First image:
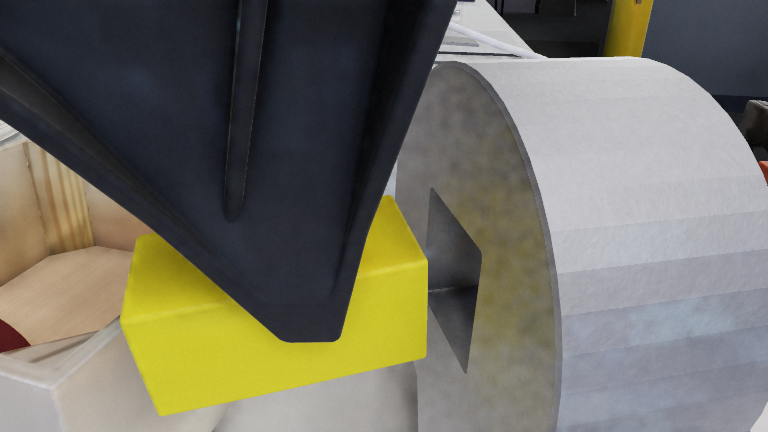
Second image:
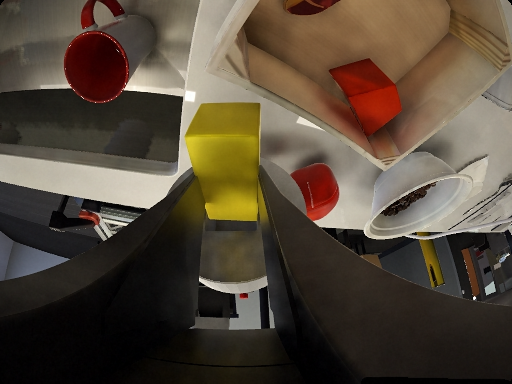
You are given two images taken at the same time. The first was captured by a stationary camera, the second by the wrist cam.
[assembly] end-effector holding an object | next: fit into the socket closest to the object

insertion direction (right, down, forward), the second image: [0.00, 0.56, 0.83]
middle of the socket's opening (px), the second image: (231, 208)
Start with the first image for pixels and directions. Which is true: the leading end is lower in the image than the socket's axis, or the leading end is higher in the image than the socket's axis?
higher
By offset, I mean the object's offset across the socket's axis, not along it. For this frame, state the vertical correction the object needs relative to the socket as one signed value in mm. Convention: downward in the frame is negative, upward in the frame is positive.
-1.6 mm
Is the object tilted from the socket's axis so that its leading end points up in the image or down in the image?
up
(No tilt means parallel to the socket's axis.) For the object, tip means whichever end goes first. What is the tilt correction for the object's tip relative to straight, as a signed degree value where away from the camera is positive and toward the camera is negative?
+2.2°
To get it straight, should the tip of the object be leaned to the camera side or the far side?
Lean it 2.2° to the far side.
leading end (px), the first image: (409, 273)
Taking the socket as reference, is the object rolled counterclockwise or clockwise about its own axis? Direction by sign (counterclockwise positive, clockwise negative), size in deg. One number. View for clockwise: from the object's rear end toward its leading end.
-4.1
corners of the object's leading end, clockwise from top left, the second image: (216, 182), (259, 183), (257, 221), (208, 219)
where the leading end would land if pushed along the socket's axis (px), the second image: (236, 207)
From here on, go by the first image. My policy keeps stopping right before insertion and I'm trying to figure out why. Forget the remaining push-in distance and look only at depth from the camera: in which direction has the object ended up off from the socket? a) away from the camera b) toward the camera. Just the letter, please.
a
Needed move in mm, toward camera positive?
2.7 mm
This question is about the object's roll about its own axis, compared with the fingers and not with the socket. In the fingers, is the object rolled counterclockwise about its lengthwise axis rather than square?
no
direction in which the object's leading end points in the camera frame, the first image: [0.97, -0.16, 0.20]
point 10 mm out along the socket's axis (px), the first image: (407, 281)
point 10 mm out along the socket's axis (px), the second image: (230, 200)
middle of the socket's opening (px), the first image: (447, 276)
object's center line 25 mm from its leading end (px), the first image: (305, 294)
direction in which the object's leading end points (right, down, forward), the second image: [0.01, 0.62, 0.78]
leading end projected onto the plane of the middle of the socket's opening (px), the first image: (443, 270)
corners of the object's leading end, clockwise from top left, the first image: (392, 192), (429, 260), (428, 360), (394, 283)
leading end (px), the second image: (235, 200)
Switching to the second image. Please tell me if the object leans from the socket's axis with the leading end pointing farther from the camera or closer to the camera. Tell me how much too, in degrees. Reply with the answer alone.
4.9° closer
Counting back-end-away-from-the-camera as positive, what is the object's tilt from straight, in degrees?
4.9 degrees
